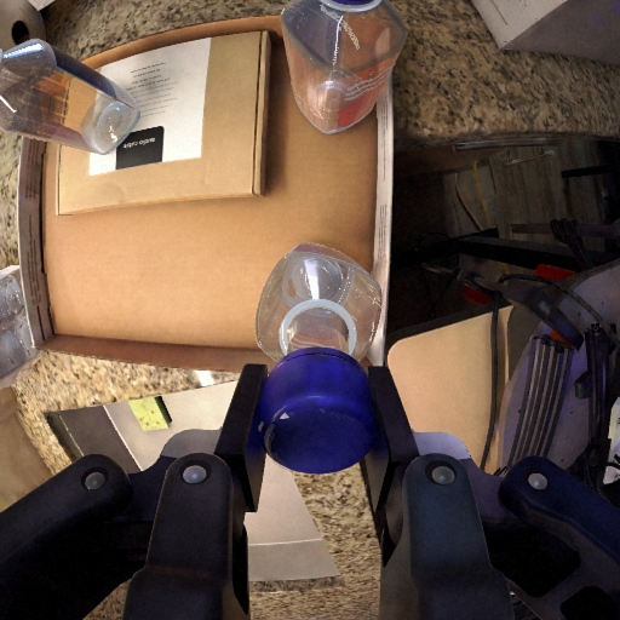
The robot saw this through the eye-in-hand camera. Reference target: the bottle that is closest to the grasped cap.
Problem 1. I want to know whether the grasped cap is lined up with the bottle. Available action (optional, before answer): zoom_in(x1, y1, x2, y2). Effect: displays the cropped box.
zoom_in(190, 280, 410, 500)
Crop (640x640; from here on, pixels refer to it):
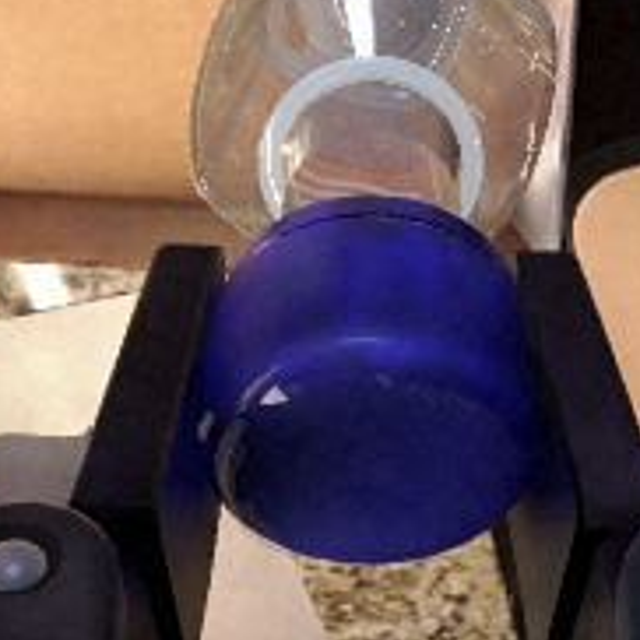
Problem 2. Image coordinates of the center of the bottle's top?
(372, 215)
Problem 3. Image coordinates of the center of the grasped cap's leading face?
(370, 314)
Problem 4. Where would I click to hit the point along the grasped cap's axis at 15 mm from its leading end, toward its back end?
(368, 421)
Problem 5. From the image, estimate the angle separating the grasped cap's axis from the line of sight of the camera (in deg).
38.8 deg
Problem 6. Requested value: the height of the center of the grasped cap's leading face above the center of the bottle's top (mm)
27 mm
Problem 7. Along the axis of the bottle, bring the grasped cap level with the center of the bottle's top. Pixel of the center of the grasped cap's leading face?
(370, 212)
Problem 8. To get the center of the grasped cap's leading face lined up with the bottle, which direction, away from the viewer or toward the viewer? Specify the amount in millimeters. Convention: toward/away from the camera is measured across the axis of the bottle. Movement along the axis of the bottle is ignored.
0 mm
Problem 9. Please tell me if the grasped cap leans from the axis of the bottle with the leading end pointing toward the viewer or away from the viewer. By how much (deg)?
Toward, 9.5 deg
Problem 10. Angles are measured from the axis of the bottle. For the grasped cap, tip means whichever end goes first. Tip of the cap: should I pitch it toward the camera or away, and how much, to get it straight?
Away, 9.5°
